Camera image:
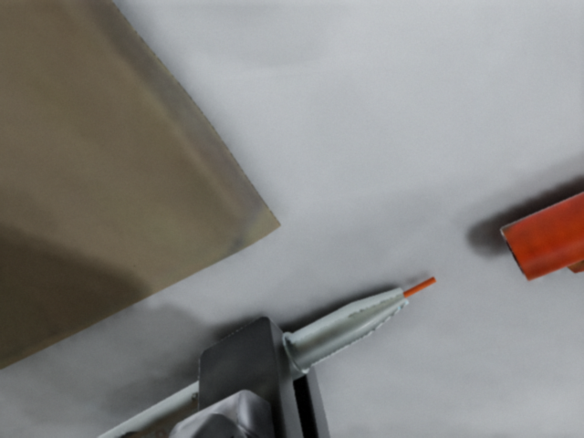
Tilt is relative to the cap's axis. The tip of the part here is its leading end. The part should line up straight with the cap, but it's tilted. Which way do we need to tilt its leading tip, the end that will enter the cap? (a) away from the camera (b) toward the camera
b
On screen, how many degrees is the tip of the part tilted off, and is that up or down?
5°, up
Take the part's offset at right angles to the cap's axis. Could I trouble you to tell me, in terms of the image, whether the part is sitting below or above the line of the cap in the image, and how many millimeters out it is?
Above, 2 mm
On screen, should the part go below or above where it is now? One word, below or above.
below
